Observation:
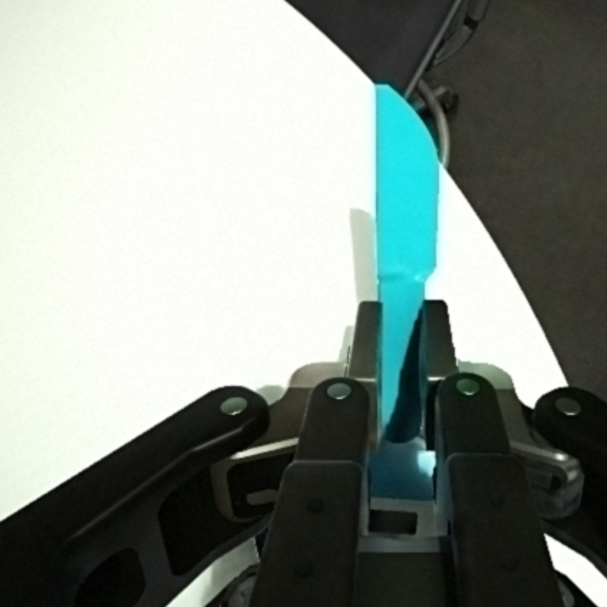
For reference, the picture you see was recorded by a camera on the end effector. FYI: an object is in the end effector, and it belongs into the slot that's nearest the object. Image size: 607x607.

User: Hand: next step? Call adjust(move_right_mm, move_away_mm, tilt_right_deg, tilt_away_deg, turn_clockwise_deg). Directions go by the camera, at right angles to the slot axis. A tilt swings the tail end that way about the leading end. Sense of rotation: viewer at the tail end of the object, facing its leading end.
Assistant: adjust(-4.0, -4.6, 0, 2, 11)
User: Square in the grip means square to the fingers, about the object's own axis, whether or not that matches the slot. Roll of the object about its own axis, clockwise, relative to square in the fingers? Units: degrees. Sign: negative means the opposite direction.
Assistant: -6
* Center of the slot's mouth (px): (387, 521)
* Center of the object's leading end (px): (400, 440)
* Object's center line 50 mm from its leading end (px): (401, 293)
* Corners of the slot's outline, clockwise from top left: (360, 508), (418, 512), (416, 535), (355, 530)
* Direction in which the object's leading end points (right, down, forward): [-0.01, 0.93, 0.36]
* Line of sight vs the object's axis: 50°
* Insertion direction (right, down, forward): [-0.01, 0.95, 0.33]
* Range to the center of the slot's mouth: 18.0 cm
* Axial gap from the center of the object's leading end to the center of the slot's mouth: 27.1 mm
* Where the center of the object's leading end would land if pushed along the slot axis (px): (400, 509)
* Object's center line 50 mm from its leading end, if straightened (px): (400, 291)
